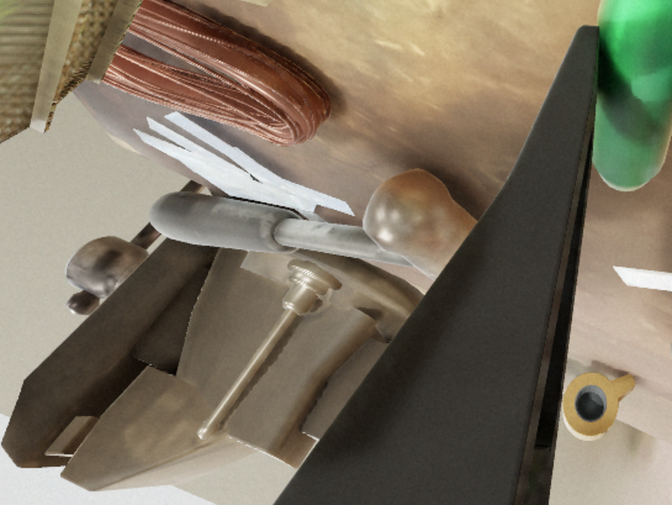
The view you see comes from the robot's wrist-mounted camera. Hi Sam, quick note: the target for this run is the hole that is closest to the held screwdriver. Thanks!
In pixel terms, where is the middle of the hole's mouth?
(590, 403)
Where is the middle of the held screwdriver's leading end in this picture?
(625, 169)
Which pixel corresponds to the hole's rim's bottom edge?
(590, 420)
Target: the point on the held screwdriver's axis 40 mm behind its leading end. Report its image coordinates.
(641, 65)
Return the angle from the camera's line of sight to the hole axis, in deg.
10°
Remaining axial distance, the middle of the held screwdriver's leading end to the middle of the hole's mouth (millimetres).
Can't tell exactly when looking along the axis: about 227 to 266 mm. A look from the side would help.
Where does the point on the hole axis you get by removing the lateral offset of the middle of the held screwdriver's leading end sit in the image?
(636, 196)
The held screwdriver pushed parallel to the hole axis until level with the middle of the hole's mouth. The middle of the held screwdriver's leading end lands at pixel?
(586, 389)
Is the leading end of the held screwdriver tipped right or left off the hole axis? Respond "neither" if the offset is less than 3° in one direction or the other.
neither
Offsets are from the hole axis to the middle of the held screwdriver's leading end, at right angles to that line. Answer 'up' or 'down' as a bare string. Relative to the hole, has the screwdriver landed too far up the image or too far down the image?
up
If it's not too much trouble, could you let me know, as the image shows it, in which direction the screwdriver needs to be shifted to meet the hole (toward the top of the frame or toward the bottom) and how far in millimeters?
Toward the bottom of the frame, 7 mm
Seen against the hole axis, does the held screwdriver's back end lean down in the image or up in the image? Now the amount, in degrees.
Down, 3°
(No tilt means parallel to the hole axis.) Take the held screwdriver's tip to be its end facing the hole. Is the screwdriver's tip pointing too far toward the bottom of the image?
No
